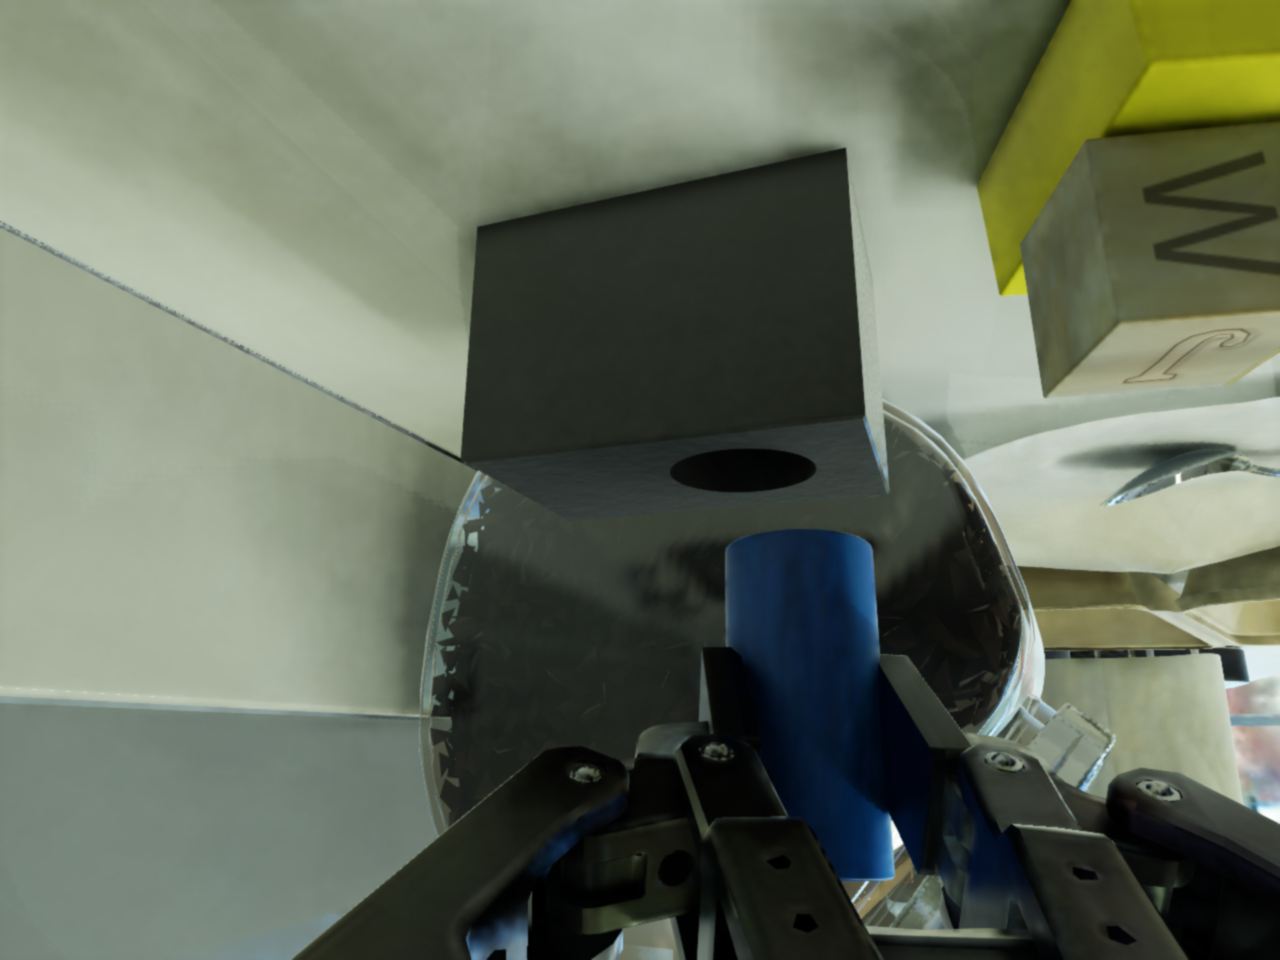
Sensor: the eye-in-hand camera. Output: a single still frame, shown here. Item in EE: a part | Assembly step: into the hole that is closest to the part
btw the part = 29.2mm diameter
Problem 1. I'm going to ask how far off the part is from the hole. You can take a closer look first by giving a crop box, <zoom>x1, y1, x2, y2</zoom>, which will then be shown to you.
<zoom>570, 310, 1160, 900</zoom>
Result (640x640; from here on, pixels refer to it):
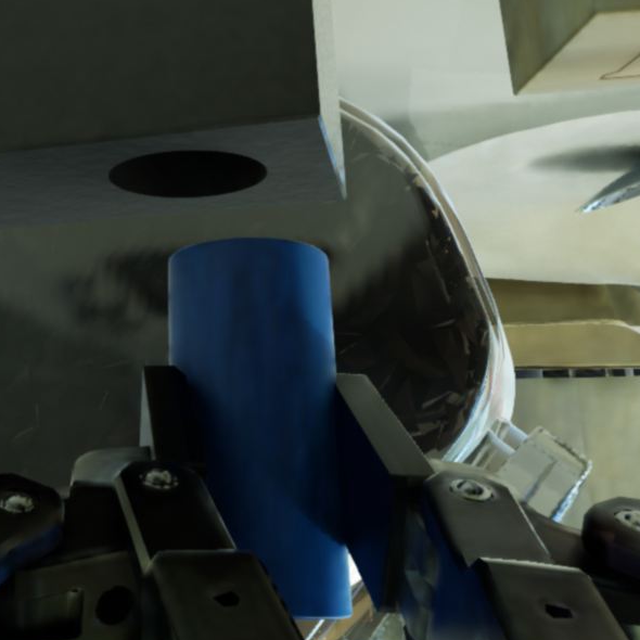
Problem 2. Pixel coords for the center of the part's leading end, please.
[247, 260]
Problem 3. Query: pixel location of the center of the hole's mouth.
[187, 175]
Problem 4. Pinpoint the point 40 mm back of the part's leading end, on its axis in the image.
[255, 486]
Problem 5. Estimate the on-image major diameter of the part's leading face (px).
159 px
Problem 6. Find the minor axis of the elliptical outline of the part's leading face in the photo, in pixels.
45 px
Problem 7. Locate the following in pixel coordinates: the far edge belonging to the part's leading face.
[245, 280]
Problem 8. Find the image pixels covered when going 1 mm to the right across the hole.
5.1
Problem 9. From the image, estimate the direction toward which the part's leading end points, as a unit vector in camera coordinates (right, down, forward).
[0.03, -0.93, 0.36]
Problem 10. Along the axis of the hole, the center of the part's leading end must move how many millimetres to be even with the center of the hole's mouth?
17.9 mm
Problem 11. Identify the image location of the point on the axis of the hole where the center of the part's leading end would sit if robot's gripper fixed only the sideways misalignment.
[189, 265]
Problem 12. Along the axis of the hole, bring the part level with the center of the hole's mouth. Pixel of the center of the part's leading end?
[242, 168]
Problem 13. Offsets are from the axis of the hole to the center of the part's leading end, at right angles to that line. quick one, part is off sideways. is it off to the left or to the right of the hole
to the right
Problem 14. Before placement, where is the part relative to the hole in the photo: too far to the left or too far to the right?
It's too far to the right.
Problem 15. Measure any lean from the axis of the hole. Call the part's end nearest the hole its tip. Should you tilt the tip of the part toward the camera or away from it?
toward
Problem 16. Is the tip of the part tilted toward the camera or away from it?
away
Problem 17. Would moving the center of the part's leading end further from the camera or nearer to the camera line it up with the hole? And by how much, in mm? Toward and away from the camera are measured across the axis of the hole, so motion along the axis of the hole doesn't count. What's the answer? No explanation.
Further, 3.3 mm
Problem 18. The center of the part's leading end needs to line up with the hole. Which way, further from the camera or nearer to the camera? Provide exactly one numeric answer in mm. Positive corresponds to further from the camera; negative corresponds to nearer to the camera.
3.3
